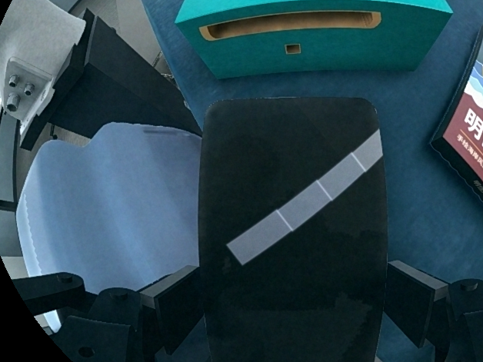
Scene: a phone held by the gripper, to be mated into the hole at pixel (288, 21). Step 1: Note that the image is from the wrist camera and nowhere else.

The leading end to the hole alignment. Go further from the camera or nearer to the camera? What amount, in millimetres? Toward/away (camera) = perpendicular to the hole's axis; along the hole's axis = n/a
Nearer, 15.1 mm
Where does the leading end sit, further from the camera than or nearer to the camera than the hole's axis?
Further
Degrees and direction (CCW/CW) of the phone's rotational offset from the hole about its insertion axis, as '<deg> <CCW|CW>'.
6.0 CW
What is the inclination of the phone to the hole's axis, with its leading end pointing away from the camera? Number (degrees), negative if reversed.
1.2
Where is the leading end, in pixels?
(291, 99)
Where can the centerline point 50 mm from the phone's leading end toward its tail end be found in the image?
(293, 222)
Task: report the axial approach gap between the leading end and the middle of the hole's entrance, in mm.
32.3 mm
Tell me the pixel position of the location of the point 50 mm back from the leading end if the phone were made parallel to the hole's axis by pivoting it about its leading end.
(292, 222)
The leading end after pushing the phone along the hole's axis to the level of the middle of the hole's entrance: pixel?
(289, 43)
